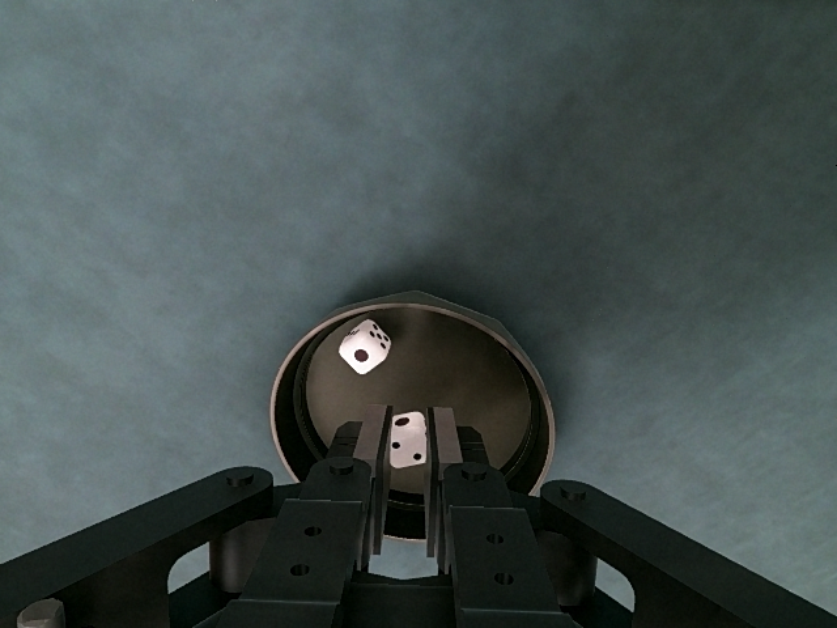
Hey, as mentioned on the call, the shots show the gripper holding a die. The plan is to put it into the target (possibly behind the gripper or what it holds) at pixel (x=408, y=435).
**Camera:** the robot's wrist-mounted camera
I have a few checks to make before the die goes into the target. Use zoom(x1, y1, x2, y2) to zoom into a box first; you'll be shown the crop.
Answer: zoom(240, 100, 720, 580)
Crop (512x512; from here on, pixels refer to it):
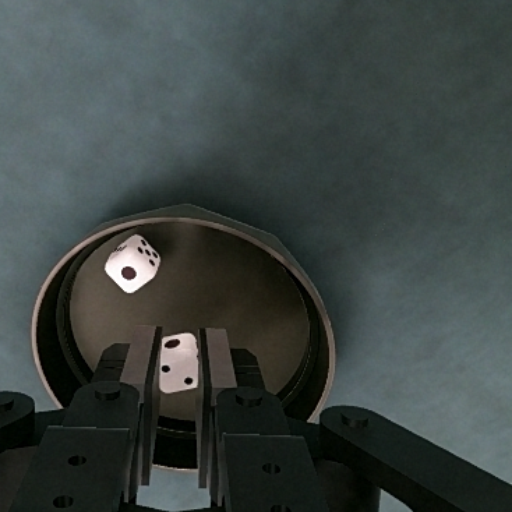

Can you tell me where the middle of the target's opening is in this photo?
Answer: (178, 357)

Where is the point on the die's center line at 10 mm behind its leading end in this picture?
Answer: (177, 372)

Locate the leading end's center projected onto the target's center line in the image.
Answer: (176, 369)

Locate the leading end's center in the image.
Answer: (178, 350)

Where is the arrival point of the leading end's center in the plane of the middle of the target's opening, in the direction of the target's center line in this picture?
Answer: (180, 339)

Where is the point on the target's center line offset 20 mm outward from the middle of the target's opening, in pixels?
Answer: (167, 407)

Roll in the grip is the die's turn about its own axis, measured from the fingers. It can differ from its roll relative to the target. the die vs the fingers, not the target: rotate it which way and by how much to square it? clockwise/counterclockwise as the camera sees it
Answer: clockwise, 16°

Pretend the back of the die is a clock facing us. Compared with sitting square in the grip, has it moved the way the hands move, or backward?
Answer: It has moved backward, 16°.

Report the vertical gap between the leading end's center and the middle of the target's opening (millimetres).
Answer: 5.0 mm

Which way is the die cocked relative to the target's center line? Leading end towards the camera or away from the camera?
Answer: Away

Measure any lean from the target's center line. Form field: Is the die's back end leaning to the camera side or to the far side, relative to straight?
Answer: The back end leans 5° to the camera side.

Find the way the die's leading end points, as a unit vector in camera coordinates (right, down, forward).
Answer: [0.00, -0.35, 0.94]

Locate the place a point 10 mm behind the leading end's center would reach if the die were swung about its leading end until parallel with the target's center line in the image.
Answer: (172, 374)

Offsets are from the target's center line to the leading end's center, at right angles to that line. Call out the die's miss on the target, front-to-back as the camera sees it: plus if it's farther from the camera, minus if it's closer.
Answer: -5.8 mm

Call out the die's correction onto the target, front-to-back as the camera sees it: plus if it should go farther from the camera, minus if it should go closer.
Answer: +5.8 mm

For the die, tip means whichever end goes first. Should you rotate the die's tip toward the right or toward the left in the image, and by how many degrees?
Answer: Toward the right, 6°

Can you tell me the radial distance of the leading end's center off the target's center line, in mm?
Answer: 5.9 mm
